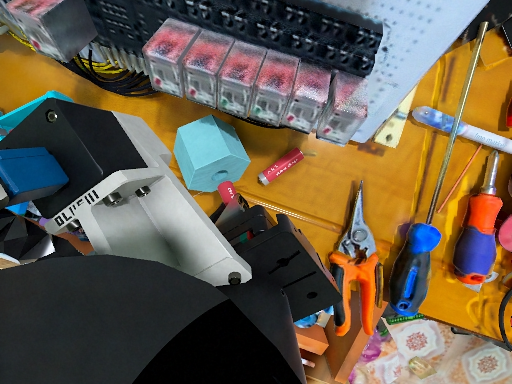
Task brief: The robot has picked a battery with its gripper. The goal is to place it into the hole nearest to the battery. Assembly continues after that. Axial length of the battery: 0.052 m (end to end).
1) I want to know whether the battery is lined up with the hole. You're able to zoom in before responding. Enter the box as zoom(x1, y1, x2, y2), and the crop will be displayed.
zoom(160, 140, 260, 240)
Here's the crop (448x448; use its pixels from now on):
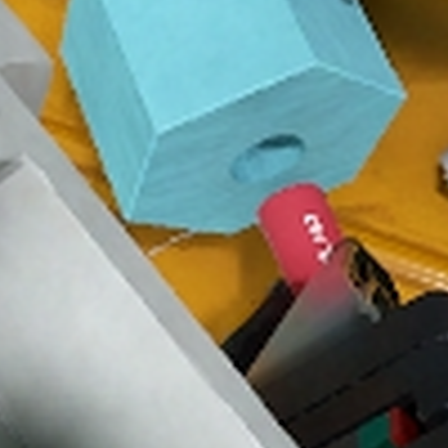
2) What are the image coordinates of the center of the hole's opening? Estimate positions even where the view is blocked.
(268, 159)
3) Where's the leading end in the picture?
(287, 198)
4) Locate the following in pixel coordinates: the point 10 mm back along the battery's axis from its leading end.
(306, 240)
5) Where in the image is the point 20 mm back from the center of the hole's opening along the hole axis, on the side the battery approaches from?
(307, 245)
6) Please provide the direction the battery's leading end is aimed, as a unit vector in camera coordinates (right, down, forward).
[-0.43, -0.85, 0.31]
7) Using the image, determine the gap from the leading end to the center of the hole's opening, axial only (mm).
5 mm
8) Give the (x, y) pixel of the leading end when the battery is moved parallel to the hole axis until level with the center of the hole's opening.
(277, 177)
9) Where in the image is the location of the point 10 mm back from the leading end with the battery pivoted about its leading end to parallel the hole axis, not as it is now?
(306, 240)
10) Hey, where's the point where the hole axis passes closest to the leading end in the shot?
(278, 181)
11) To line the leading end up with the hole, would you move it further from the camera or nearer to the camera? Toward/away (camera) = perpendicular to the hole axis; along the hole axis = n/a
Nearer
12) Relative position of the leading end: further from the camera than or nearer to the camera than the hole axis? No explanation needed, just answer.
Further
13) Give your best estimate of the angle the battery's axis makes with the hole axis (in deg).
2 deg
